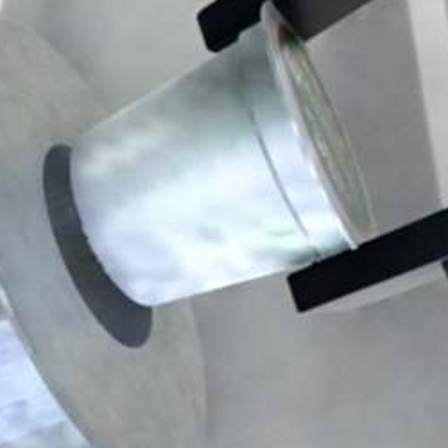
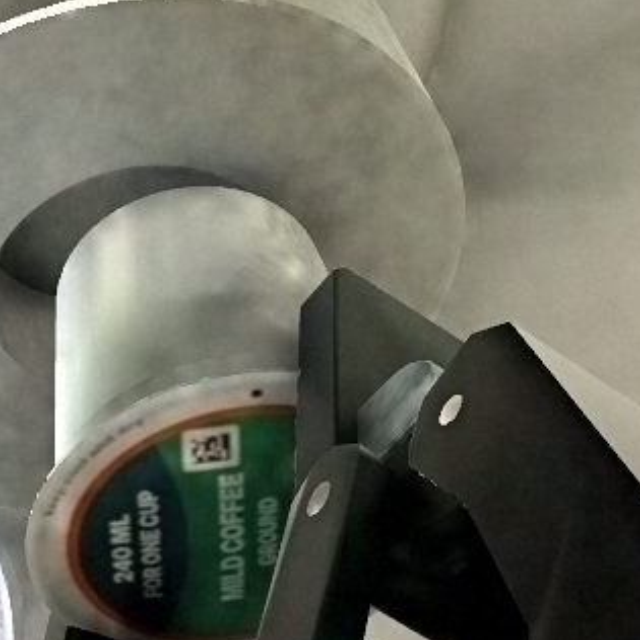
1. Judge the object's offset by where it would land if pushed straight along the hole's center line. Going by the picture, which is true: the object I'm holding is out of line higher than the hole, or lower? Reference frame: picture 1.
higher
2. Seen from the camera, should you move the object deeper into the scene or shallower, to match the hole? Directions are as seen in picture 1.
Shallower
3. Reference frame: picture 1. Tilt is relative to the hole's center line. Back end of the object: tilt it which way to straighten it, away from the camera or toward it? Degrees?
Away from the camera, 4°
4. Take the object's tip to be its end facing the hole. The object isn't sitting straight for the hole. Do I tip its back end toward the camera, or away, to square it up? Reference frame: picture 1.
Away
